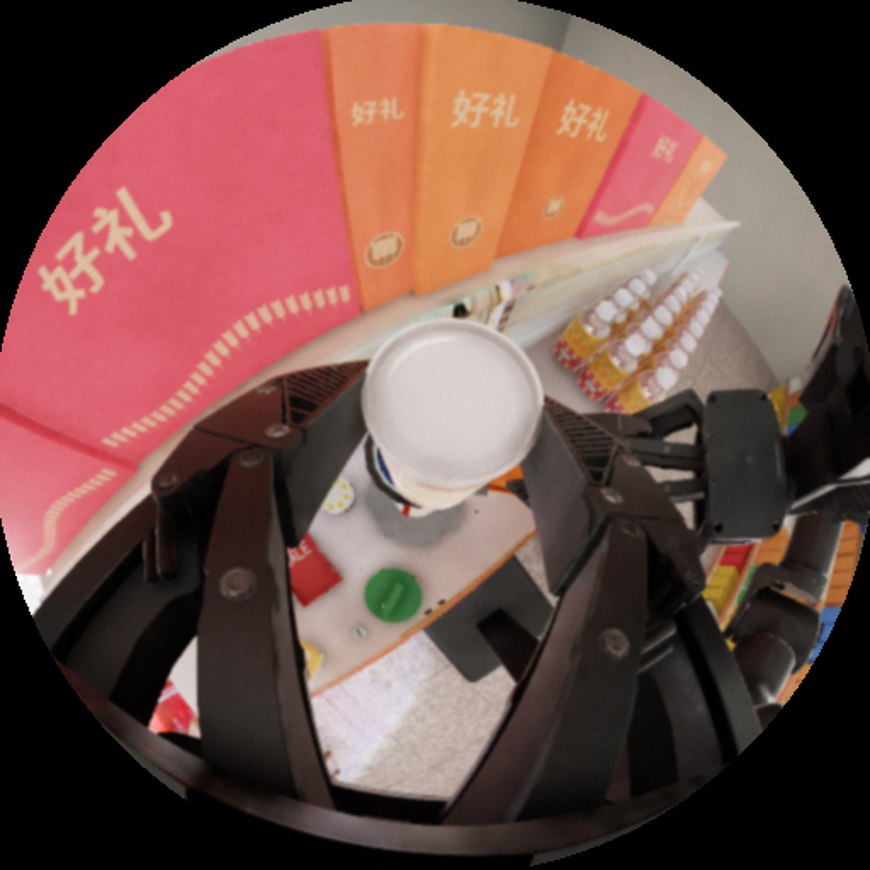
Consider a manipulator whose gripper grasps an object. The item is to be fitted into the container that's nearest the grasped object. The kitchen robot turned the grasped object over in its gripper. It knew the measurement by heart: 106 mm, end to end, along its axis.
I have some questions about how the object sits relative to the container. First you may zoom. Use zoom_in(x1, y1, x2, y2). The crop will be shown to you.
zoom_in(330, 350, 560, 580)
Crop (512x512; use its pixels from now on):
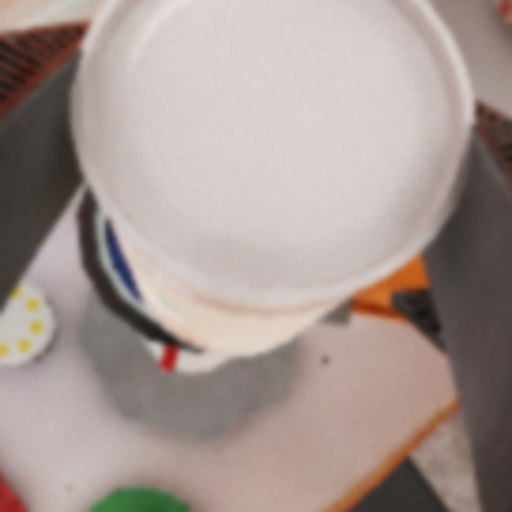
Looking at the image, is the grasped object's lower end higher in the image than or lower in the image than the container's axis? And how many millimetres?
Lower, 10 mm
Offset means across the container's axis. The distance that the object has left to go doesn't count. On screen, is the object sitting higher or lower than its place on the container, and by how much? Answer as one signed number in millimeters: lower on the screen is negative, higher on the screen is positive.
-10 mm
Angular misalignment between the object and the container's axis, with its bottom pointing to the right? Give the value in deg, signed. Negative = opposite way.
0.4
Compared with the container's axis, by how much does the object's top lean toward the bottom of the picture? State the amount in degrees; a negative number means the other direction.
-0.4
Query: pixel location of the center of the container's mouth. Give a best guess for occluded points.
(203, 222)
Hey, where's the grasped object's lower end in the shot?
(234, 251)
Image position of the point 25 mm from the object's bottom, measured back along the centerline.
(240, 230)
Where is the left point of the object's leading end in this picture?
(130, 249)
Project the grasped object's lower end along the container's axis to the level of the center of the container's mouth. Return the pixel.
(232, 255)
